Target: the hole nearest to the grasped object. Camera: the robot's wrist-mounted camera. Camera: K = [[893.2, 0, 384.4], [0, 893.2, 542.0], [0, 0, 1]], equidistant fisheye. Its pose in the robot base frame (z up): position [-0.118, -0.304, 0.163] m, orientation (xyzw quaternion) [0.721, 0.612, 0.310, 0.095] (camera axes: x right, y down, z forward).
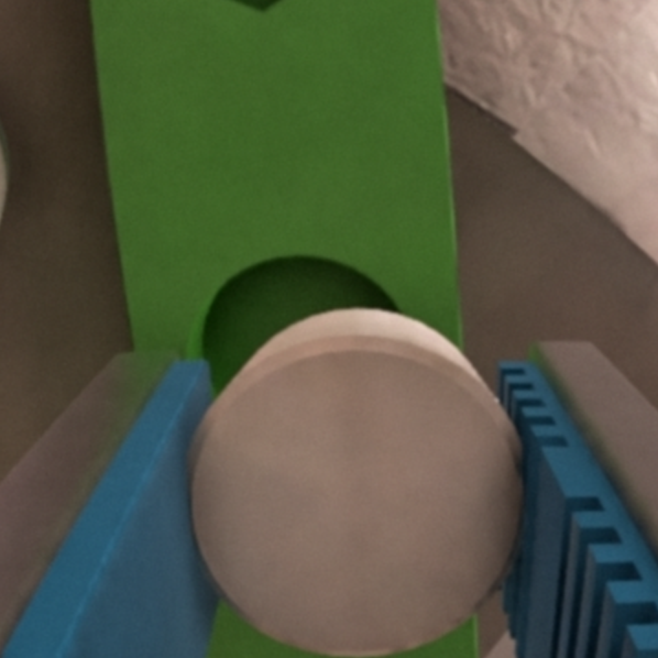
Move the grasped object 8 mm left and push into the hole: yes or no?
No. Tilt the grasped object's back end 4 deg toward the bottom of the picture, pivoting on its leading end. Then make that move, and slide it straight in.

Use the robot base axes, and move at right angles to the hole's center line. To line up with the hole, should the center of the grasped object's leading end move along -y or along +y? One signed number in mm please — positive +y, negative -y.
-7

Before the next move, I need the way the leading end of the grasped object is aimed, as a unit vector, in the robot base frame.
[0.25, 0.29, -0.92]

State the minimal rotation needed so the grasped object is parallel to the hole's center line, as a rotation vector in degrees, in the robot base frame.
[-1, 4, 1]

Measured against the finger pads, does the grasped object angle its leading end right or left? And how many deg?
right, 1 deg

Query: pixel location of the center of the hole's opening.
(299, 365)

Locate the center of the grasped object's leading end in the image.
(358, 438)

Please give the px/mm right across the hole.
7.4

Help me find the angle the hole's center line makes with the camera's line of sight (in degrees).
13 deg

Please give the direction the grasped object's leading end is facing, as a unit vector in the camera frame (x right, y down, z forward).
[-0.02, -0.34, 0.94]

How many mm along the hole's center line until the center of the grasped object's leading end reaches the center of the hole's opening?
Unclear when looking along the axis: about 29 to 43 mm. A look from the side would help.

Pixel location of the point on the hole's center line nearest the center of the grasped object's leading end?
(282, 435)

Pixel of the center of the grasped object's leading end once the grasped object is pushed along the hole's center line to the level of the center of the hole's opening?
(356, 367)
